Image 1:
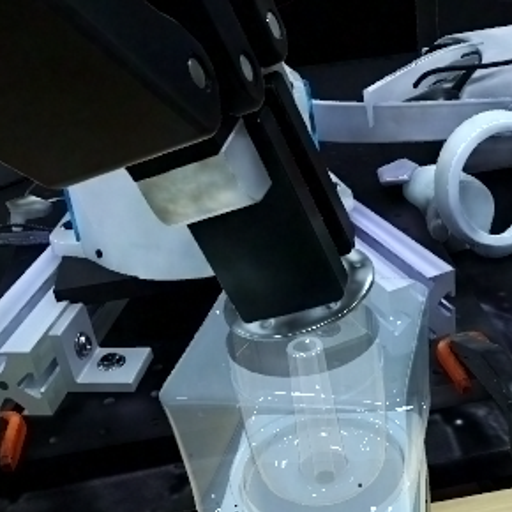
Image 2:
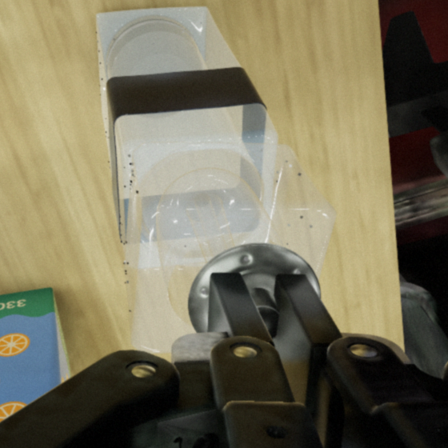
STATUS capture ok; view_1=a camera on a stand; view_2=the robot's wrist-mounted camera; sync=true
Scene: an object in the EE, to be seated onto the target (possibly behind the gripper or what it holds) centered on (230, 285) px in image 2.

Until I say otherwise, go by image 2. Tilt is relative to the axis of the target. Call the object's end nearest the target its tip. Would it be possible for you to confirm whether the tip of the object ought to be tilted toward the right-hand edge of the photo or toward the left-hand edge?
It ought to be tilted toward the left-hand edge.
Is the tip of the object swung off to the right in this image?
Yes.
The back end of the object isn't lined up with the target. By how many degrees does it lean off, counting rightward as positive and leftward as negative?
-2°
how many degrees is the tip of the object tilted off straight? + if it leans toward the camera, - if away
-10°
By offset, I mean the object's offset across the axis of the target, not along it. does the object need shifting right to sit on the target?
no
